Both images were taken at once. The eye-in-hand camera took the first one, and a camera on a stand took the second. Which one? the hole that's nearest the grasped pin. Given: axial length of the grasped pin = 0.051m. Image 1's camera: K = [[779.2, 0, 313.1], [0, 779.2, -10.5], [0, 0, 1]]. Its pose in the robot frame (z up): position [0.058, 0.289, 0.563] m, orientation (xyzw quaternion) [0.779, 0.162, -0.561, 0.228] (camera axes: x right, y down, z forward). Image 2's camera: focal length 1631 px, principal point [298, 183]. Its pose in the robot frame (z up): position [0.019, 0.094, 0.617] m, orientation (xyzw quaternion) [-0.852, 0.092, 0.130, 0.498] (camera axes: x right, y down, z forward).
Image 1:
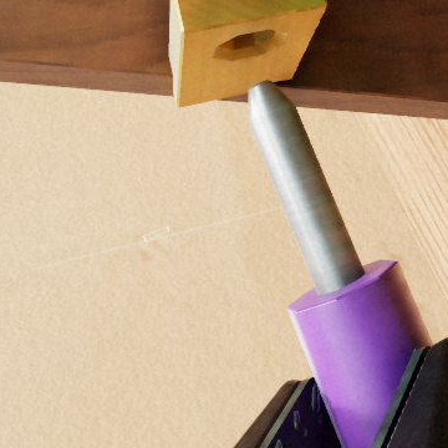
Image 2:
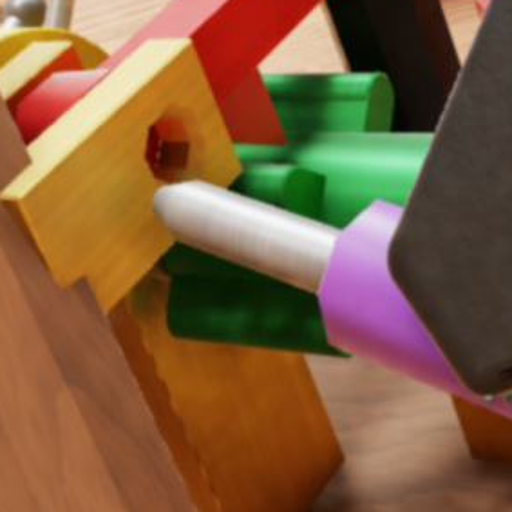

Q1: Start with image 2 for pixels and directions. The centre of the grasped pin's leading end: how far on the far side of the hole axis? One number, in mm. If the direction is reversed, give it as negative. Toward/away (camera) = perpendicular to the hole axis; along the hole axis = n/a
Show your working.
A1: Image 2: leading end at [160, 200], hole at [175, 148]
Image 1: leading end at [259, 83], hole at [249, 45]
Let g be the gap along the axis, d the offset away from image 2's camera, and s the offset downward in image 2
s ≈ 5.1 mm
In image 2 it looks -1.3 mm out along the axis: 0.76 g + 0.65 d - 0.01 s = -1.3
In image 1 it looks 4.8 mm out along the axis: 0.95 g - 0.22 d + 0.23 s = 4.8
Solving: g = 2.7 mm, d = -5.0 mm
Final answer: -5.0
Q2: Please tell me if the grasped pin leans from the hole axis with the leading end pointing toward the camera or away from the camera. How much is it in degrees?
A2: 1° away
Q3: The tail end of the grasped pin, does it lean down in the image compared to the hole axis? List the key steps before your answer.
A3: Leading end at [160, 200]
20 mm back along its center line: [322, 259]
If it were straight, that would be at [331, 209]
The difference has a component of 50.0 px down in the image
At about 11.38 px/mm, that's 50.0 / 11.38 = 4.4 mm
Its tail end leans asin(4.4 / 20) = 13° that way, so its leading end points up in the image
Final answer: yes
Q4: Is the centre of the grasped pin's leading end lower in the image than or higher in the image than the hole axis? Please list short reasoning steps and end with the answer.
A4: Leading end at [160, 200], hole at [175, 148]
Gap along the axis ≈ 2.6 mm
Pushed straight in, it lands at [139, 199]
Its miss has a component of 52.1 px down in the image
Scale that way ≈ 10.28 px/mm
Offset = 52.1 / 10.28 = 5.1 mm
Final answer: lower
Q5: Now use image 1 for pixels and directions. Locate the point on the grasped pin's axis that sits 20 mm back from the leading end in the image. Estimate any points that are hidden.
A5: [324, 241]
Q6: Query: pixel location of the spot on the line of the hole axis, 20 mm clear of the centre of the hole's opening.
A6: [294, 220]
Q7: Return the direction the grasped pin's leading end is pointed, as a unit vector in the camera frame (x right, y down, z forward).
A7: [-0.39, -0.90, 0.18]
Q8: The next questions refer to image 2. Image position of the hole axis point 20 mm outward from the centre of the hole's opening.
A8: [341, 153]
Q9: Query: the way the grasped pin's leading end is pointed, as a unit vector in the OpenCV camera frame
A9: [-0.76, -0.25, 0.60]
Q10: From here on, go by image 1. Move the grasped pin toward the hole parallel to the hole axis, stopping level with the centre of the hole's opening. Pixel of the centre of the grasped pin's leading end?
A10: [254, 63]
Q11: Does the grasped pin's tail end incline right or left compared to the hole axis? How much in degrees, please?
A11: 8° right
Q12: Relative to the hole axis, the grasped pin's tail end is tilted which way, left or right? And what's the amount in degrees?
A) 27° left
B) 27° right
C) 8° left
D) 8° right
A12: D
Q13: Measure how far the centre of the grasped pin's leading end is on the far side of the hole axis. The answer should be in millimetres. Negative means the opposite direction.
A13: 7.0
